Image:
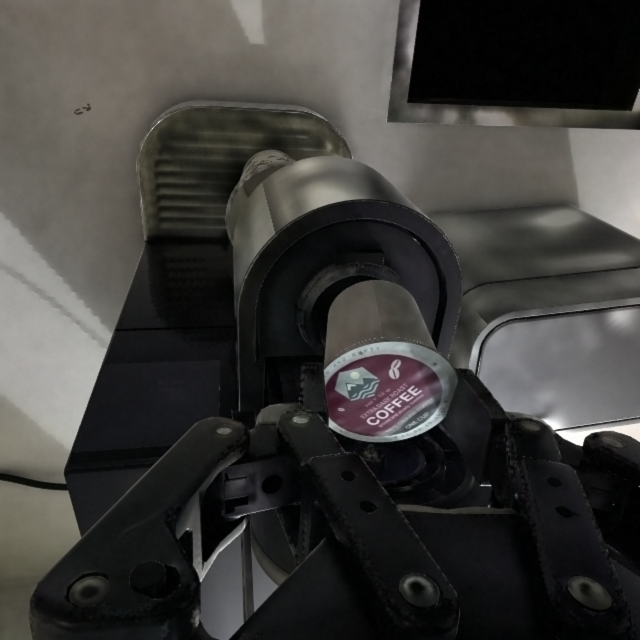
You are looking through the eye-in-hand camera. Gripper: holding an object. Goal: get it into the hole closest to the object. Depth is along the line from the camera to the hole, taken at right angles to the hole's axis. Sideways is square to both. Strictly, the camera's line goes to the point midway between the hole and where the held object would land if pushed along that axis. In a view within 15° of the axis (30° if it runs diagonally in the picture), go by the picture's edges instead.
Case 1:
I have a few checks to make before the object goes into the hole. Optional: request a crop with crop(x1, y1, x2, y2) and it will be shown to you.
crop(200, 120, 550, 470)
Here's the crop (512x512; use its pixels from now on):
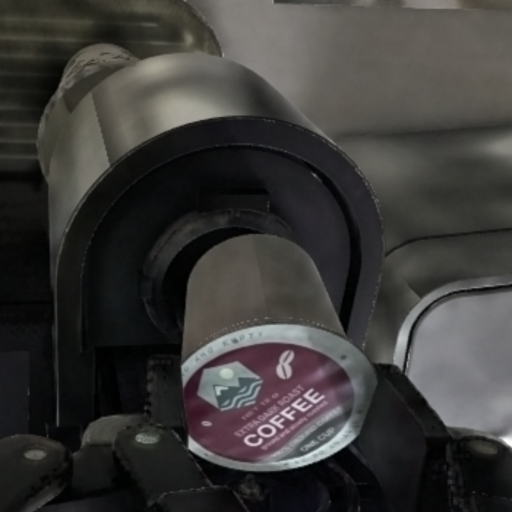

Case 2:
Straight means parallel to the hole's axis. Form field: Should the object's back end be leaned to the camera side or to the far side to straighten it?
The back end should be leaned 3° to the camera side.

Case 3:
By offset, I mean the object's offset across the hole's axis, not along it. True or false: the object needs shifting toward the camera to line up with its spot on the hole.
False

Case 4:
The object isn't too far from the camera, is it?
No, it isn't.

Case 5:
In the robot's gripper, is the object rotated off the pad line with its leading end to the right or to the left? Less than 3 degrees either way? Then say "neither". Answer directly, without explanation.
neither
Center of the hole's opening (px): [227, 287]
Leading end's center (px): [252, 287]
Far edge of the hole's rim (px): [251, 335]
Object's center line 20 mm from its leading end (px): [260, 334]
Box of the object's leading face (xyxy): [186, 232, 318, 337]
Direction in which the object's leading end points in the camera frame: [-0.01, -0.62, 0.79]
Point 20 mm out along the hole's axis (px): [241, 318]
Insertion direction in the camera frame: [-0.17, -0.51, 0.85]
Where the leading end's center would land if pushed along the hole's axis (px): [222, 229]
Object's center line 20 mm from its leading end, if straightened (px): [272, 326]
